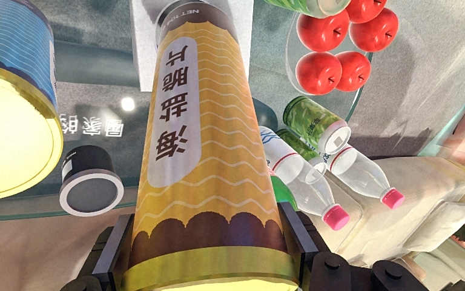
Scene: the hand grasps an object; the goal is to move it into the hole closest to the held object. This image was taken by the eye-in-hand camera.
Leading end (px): (199, 41)
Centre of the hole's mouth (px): (191, 40)
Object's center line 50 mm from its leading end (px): (200, 75)
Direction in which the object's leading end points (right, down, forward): [-0.11, -0.77, 0.63]
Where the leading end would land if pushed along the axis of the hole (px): (199, 40)
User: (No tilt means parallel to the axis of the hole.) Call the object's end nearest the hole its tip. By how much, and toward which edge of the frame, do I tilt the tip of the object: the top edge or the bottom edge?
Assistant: 25.6° toward the bottom edge
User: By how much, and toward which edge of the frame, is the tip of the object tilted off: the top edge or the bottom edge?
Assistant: 25.6° toward the top edge
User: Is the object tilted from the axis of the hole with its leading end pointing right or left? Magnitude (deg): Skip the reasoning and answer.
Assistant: Left, 0.4°
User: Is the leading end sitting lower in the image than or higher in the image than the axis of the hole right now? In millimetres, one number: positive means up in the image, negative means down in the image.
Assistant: 0
